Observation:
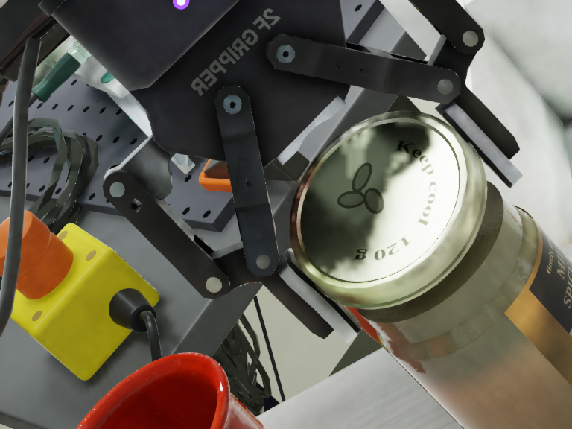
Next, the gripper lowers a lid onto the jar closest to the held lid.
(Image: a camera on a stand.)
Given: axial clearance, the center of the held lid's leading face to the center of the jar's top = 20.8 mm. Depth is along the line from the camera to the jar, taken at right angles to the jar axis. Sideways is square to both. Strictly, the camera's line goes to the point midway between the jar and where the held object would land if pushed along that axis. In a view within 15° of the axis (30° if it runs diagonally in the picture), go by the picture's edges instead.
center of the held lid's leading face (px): [392, 213]
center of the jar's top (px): [426, 248]
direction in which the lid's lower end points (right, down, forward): [0.51, 0.45, 0.74]
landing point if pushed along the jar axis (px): [425, 250]
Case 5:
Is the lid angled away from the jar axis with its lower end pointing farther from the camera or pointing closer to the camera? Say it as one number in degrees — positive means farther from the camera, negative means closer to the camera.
19
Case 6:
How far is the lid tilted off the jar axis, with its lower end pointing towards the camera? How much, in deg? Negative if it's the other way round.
-19
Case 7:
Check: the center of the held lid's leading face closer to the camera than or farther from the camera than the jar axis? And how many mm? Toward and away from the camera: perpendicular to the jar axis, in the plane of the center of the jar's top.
0.6 mm closer
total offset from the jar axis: 0.7 mm
